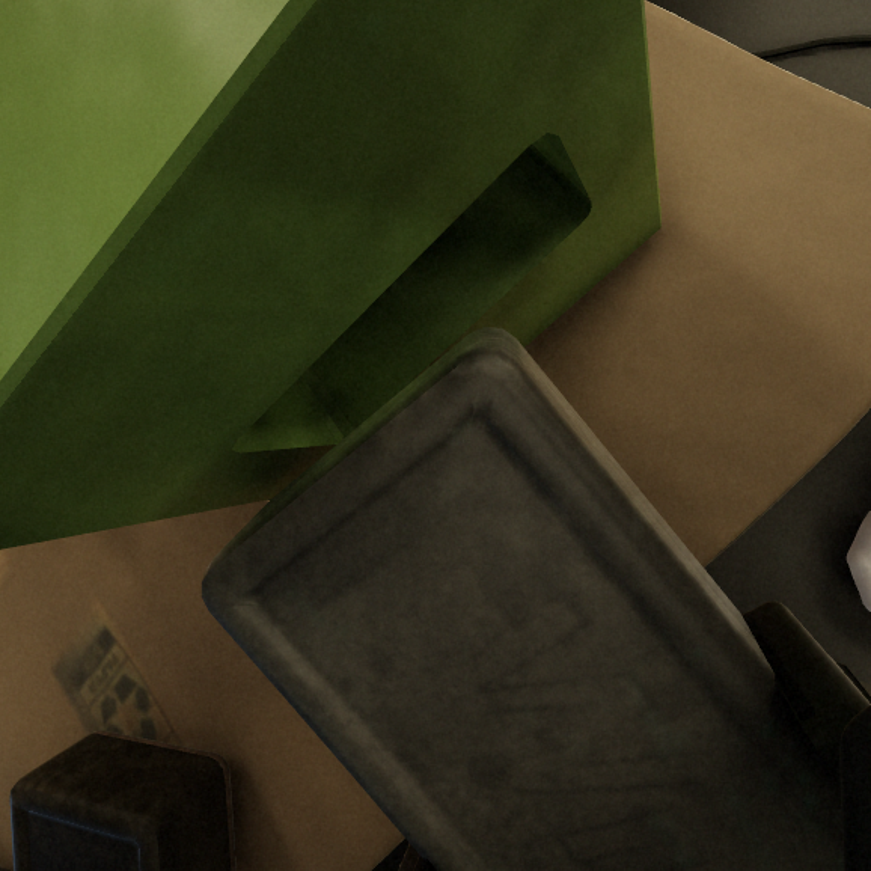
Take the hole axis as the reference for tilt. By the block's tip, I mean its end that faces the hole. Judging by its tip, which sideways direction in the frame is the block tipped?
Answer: Left
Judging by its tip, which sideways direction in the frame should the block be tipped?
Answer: Right
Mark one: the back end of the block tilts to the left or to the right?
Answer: right
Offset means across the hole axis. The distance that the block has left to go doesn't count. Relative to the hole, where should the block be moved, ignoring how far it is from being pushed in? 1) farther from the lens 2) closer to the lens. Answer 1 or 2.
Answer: 2
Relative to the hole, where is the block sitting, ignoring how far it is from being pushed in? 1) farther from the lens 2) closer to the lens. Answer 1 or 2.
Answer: 1
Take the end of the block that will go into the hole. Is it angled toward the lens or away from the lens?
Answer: Toward the lens
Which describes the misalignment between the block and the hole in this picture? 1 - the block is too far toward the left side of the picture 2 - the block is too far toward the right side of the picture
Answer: 1
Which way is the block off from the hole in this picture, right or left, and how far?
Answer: Left, 17.4 mm
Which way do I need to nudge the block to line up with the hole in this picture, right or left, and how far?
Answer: Right, 17.4 mm
